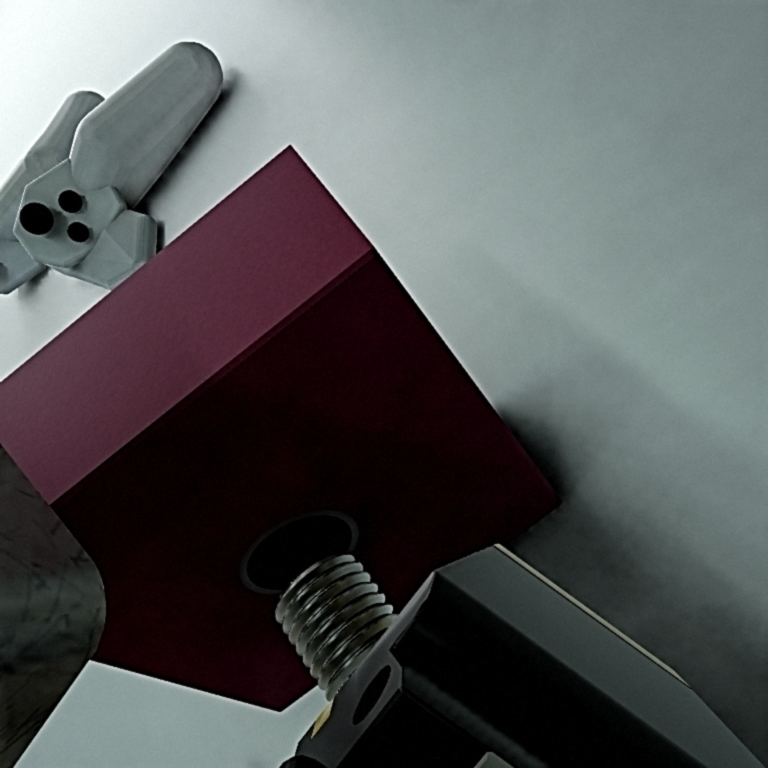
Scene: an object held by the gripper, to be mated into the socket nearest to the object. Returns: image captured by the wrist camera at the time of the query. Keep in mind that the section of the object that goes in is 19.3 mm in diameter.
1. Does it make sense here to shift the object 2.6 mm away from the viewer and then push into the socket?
Not yet. That move goes the wrong way. Tilt the object's rear end 10° to the left and 11° toward the viewer, pivoting on its leading end. Shift the object 2.6 mm toward the viewer. Then push it straight in.

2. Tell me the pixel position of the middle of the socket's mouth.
(300, 553)

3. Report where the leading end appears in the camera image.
(312, 582)

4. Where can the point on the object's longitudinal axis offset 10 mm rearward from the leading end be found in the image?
(341, 624)

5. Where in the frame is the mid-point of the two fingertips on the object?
(423, 714)

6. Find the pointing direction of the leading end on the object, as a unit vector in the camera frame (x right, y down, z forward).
[-0.59, -0.65, 0.48]

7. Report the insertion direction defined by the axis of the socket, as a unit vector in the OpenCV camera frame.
[-0.41, -0.62, 0.67]

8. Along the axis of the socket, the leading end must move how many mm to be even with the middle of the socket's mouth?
5.5 mm

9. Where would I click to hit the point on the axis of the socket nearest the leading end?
(310, 575)

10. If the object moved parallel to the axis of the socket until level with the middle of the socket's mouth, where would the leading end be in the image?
(303, 560)
